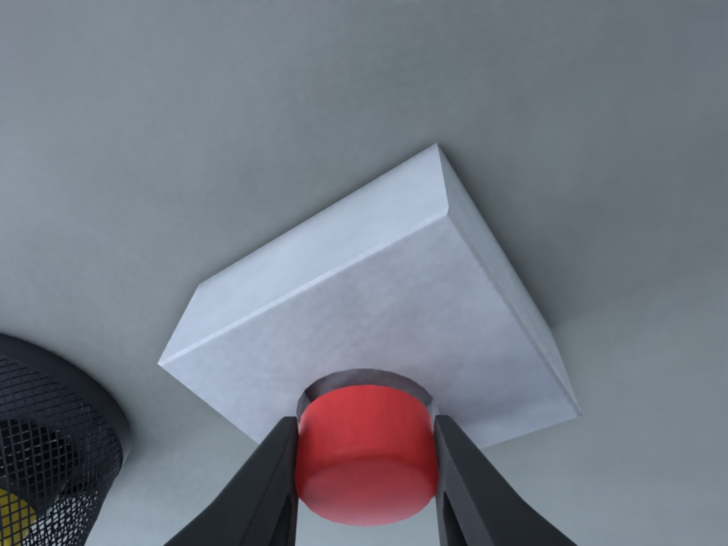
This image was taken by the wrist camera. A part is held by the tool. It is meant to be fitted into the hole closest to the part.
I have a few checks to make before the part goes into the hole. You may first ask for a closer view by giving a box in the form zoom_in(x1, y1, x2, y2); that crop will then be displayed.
zoom_in(250, 306, 490, 546)
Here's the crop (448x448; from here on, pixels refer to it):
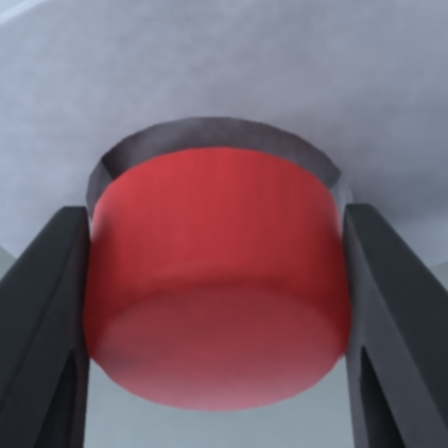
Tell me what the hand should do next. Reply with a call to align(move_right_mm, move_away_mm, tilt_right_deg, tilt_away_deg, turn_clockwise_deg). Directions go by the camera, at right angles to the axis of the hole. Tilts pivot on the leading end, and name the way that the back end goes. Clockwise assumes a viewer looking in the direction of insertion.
align(0.2, 0.6, -4, -1, 0)
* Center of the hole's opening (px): (218, 209)
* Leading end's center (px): (216, 227)
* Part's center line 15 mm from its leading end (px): (217, 344)
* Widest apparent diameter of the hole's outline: 267 px
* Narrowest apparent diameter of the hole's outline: 170 px
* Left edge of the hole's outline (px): (85, 200)
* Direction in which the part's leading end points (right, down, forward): [-0.01, -0.61, 0.79]
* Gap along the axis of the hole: 3 mm
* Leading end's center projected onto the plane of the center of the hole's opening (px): (217, 205)
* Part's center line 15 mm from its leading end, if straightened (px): (209, 342)
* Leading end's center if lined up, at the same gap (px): (217, 230)
